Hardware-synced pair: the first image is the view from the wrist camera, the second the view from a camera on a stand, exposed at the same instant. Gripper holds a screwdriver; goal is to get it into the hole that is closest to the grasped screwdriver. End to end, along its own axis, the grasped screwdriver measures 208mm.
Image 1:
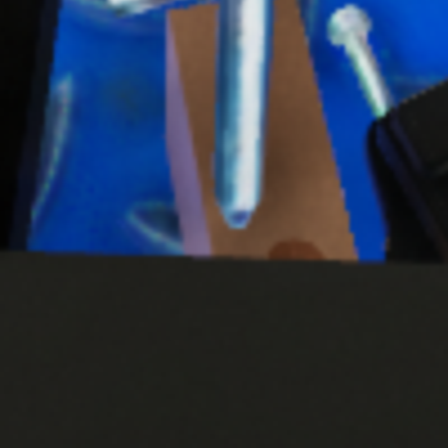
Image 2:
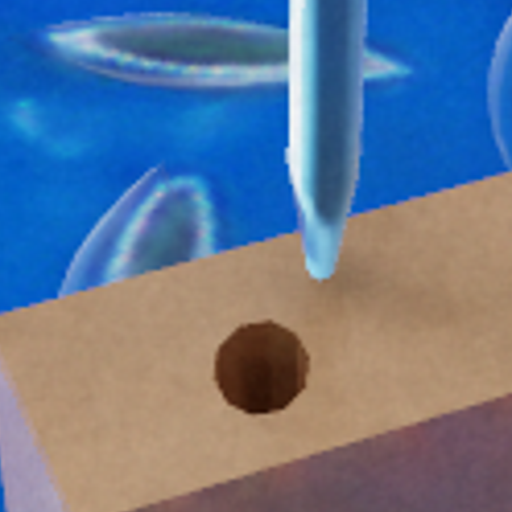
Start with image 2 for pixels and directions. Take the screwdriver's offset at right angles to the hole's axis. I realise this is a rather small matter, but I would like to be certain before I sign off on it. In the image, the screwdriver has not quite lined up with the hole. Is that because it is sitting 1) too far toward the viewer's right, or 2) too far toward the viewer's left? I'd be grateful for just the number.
1
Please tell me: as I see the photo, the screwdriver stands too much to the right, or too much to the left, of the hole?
Too much to the right
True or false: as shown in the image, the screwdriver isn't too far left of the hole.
True
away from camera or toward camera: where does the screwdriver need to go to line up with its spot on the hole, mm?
toward camera, 8.1 mm
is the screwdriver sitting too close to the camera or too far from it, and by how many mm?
too far from the camera, 8.1 mm
